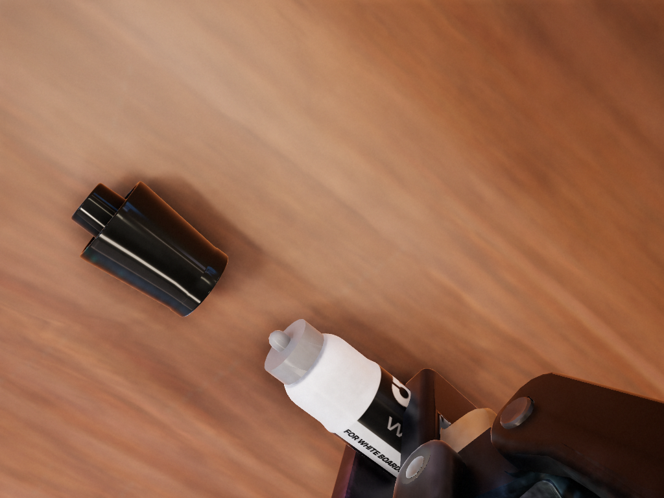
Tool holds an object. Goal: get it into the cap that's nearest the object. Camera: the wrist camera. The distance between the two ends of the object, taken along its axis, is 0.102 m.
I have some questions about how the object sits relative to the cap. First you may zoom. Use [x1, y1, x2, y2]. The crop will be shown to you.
[180, 170, 480, 470]
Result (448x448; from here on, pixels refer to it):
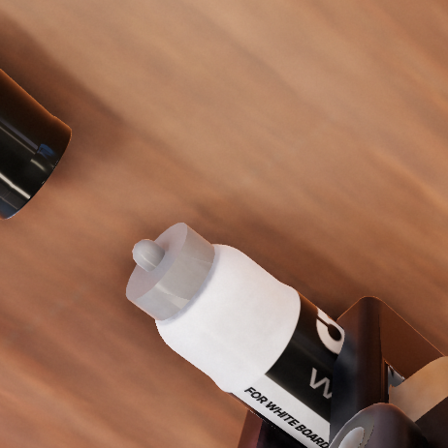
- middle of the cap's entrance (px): (36, 173)
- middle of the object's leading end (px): (135, 244)
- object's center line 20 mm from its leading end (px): (242, 326)
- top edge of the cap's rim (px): (67, 132)
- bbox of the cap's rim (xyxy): [4, 132, 69, 216]
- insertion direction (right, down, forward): [-0.73, -0.60, -0.33]
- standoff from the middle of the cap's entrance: 15.4 mm
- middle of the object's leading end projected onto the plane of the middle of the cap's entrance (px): (45, 179)
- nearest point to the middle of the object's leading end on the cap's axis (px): (122, 235)

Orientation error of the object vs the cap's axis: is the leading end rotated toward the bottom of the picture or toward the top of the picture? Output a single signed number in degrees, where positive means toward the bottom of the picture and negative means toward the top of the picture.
-2

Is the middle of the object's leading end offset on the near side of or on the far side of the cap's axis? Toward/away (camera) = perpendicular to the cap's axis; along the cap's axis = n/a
near side

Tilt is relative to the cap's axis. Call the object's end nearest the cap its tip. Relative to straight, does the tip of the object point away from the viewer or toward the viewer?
away

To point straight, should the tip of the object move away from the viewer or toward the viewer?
toward
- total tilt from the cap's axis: 4°
